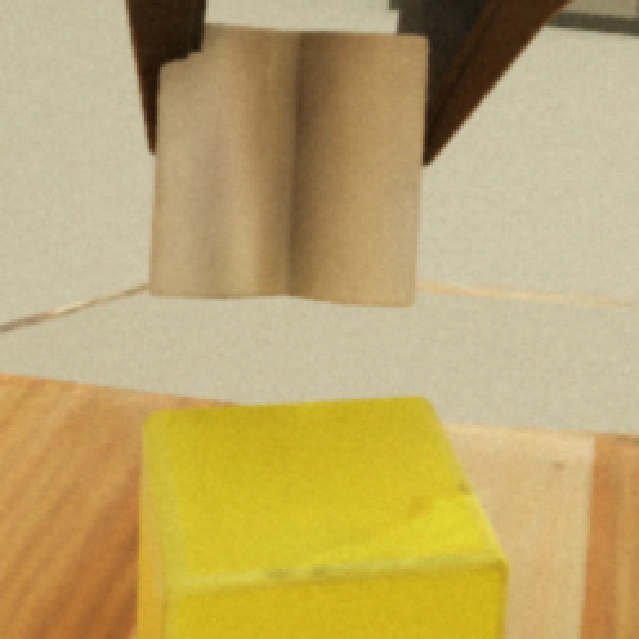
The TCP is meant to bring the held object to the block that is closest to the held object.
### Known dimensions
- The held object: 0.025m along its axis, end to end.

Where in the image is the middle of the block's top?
(315, 476)
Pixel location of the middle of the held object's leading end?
(288, 288)
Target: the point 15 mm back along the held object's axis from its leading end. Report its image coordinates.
(296, 135)
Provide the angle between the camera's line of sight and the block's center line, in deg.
59.2
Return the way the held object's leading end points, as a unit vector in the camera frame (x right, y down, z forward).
[-0.05, 1.00, 0.02]
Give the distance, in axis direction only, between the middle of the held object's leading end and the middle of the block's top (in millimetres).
9
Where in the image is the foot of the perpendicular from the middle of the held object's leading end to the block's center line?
(320, 383)
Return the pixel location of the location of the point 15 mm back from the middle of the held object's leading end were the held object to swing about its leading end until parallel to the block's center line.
(295, 144)
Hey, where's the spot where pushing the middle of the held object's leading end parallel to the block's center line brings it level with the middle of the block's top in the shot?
(284, 372)
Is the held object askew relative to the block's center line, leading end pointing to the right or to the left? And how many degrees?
0.2° left
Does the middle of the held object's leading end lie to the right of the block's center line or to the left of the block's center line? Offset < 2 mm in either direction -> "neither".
Left
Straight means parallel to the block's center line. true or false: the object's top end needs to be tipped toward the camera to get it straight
true
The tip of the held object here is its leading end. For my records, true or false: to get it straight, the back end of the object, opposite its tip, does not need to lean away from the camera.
True
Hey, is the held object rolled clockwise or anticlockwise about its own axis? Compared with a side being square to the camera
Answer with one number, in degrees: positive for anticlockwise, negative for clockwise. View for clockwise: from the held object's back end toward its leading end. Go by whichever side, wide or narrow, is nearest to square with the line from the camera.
-2.9
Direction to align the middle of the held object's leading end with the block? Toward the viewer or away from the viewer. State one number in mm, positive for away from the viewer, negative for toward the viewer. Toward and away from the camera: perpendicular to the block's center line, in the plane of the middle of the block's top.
-20
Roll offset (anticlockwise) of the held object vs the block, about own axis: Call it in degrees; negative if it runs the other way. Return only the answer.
-12.5
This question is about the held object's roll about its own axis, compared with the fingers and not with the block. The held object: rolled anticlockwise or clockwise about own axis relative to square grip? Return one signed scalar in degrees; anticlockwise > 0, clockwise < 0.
-13.3
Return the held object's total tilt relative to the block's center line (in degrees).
17.8
